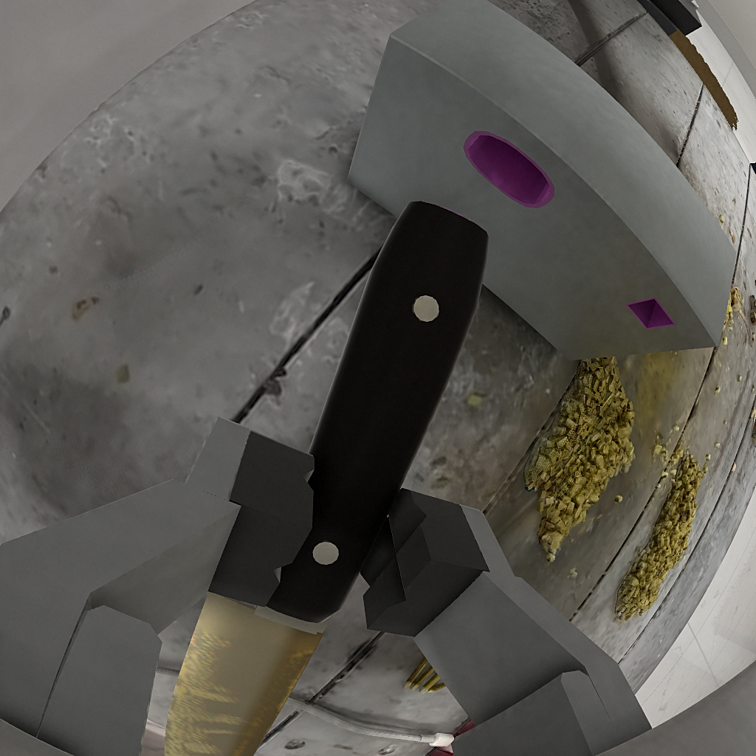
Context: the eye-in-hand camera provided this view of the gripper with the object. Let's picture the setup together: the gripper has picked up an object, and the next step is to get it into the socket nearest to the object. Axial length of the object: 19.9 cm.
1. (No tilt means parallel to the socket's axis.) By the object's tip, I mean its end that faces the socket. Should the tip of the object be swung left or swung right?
It should be swung right.
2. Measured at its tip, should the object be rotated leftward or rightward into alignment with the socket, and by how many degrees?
Rightward, 12°
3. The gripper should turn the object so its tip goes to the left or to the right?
So the tip goes to the right.
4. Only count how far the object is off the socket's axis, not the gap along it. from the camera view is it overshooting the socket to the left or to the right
to the left
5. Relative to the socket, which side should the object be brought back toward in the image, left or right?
Right
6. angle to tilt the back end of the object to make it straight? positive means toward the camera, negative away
+3°
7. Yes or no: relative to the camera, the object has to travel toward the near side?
No
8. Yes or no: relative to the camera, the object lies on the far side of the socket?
No
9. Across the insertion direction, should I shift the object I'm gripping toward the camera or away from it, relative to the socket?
I should shift it away from the camera.
